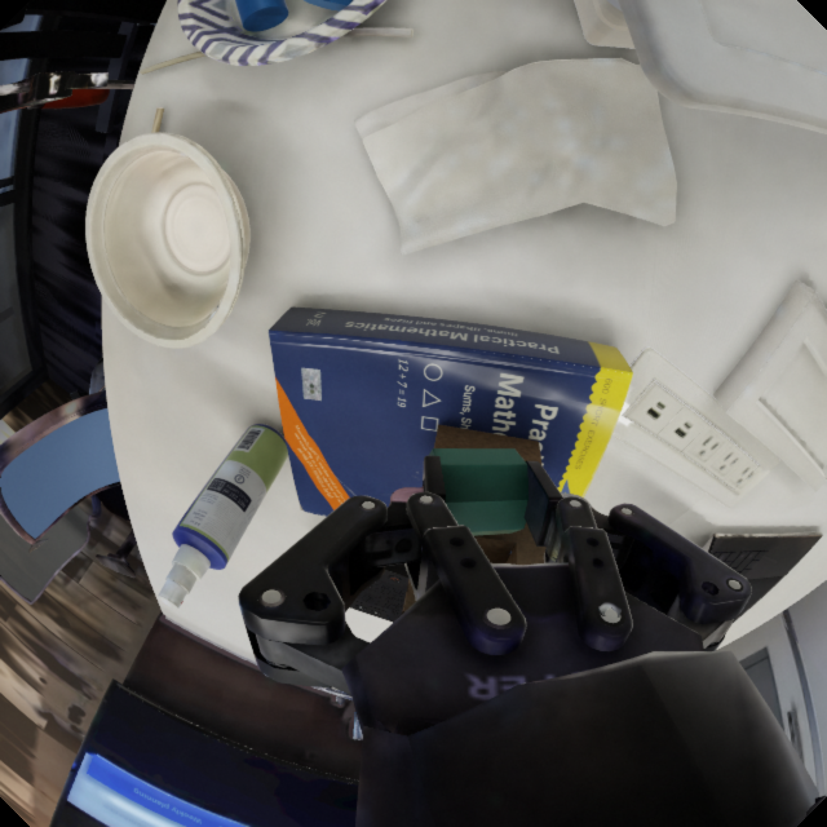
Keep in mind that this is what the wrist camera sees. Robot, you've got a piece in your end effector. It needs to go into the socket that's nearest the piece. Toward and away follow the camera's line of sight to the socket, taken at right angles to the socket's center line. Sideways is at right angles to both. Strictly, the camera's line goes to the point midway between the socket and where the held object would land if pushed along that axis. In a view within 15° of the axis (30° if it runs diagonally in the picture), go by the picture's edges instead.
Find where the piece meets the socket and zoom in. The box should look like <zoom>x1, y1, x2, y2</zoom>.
<zoom>350, 420, 580, 650</zoom>
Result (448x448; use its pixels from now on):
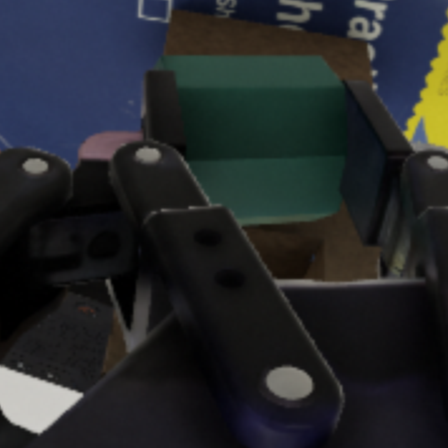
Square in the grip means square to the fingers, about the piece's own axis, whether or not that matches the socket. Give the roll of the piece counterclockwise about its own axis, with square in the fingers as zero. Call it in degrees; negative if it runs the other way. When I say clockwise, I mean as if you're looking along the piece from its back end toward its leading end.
8
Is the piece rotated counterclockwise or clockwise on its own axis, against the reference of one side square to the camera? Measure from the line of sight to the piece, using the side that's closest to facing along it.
counterclockwise
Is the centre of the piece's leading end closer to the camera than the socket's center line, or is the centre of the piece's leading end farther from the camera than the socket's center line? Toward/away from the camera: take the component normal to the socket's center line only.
farther
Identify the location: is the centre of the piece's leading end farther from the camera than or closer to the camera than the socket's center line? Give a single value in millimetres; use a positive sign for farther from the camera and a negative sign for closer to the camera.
15.2
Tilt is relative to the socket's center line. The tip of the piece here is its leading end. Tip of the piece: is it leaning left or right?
Right.
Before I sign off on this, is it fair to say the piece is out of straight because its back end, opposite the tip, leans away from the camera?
Yes
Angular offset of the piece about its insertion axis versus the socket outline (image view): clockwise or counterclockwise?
counterclockwise
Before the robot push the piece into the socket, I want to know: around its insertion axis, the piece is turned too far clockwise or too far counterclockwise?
Too far counterclockwise
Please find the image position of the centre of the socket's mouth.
[241, 291]
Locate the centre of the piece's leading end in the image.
[228, 206]
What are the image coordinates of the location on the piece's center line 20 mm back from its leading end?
[241, 138]
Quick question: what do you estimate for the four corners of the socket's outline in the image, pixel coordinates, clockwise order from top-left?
[167, 215], [323, 238], [323, 373], [145, 349]
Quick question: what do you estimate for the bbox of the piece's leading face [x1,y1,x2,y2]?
[143, 181, 315, 232]
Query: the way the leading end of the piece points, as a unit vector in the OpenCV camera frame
[-0.08, 0.93, 0.35]
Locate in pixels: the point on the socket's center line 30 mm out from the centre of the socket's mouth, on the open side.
[270, 221]
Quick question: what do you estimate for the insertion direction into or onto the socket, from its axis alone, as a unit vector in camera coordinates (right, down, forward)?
[-0.09, 0.80, 0.60]
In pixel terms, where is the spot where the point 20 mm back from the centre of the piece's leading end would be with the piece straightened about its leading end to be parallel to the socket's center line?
[245, 154]
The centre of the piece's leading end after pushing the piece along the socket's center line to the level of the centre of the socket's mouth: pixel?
[220, 232]
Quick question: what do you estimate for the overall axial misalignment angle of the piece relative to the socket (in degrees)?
16
